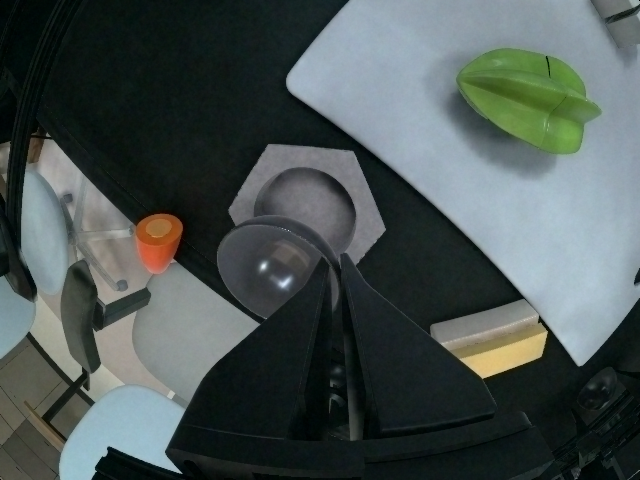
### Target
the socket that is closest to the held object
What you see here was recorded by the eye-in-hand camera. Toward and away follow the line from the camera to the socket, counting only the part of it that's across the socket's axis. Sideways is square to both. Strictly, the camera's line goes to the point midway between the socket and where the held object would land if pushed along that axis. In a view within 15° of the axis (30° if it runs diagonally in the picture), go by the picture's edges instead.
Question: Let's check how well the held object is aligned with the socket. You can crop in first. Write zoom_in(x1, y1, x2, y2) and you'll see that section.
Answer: zoom_in(170, 100, 440, 370)
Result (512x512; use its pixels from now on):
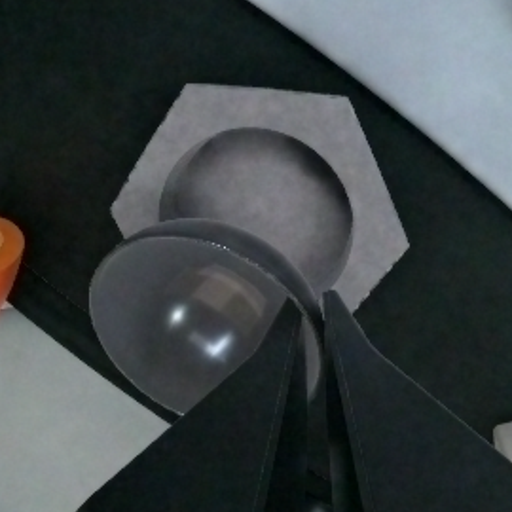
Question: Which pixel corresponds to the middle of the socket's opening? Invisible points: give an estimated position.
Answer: (253, 226)
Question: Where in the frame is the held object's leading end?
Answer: (239, 274)
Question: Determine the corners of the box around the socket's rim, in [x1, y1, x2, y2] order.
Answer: [158, 128, 353, 317]
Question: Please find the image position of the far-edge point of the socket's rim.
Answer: (206, 303)
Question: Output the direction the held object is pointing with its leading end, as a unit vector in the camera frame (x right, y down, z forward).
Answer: [0.26, -0.54, 0.80]
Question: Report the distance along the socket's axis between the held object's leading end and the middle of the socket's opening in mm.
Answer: 4.8 mm
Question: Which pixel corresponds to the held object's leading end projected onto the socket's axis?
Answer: (249, 232)
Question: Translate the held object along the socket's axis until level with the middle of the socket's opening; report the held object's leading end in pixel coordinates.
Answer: (243, 267)
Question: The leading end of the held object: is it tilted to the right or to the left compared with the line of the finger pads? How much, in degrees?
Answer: 13.0° right
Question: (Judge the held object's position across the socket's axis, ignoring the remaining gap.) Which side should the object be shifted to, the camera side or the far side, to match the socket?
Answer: The camera side, 10.4 mm.
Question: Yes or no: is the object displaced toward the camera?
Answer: No
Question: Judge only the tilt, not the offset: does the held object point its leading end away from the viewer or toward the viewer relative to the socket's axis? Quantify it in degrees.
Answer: 16.4° toward
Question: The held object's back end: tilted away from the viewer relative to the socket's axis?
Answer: yes
